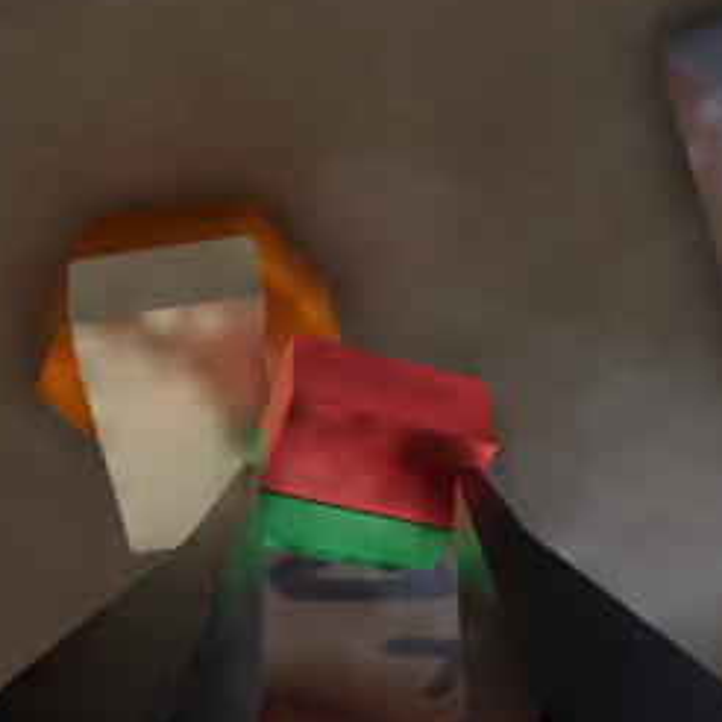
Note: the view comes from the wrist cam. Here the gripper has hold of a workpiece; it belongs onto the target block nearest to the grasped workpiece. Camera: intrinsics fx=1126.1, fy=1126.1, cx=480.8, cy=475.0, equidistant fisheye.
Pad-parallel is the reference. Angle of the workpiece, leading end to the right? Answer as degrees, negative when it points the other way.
-2

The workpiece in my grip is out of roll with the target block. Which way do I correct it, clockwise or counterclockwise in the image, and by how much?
Counterclockwise, by 20°.

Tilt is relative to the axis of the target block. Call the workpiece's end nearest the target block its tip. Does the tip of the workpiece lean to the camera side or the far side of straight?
It leans to the far side, by 10°.

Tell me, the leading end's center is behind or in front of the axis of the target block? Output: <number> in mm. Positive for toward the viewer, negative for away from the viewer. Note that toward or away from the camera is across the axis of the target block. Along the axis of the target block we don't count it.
+1.7

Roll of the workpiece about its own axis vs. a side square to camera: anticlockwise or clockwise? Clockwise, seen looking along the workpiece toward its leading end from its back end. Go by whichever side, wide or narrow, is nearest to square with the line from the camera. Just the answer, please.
clockwise

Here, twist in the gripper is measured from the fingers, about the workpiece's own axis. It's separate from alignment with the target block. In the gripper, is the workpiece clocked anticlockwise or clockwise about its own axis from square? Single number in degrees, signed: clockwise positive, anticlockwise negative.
+20

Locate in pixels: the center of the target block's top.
[188, 441]

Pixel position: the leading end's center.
[362, 424]

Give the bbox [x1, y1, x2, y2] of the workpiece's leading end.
[244, 331, 486, 505]

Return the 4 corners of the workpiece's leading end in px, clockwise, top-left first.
[292, 331], [486, 380], [424, 505], [244, 466]

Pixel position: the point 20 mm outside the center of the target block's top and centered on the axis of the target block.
[200, 539]

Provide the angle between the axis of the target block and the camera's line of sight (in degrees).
48

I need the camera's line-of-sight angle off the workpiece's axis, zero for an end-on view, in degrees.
39

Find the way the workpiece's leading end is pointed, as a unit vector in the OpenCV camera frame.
[-0.12, -0.67, 0.74]

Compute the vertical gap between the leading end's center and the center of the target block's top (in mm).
4.6

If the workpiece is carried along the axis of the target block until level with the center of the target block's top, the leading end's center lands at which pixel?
[357, 403]

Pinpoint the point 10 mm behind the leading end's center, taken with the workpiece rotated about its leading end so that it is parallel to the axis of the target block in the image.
[374, 471]
